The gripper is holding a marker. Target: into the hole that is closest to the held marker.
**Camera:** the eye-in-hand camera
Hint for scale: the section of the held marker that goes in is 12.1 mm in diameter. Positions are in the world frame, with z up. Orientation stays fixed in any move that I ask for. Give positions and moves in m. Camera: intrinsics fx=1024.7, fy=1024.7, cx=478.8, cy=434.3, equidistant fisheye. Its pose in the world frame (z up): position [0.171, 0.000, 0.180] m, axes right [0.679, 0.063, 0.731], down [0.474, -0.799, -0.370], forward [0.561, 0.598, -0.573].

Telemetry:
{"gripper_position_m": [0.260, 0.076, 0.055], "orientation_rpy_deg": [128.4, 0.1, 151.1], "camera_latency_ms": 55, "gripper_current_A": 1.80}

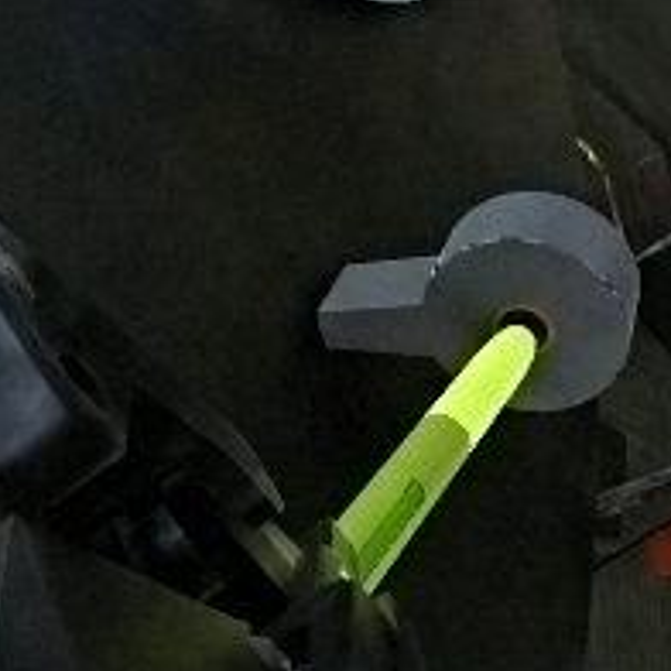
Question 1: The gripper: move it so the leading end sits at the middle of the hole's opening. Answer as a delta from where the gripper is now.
[0.000, 0.003, 0.001]
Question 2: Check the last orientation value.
[128.4, 0.1, 151.1]
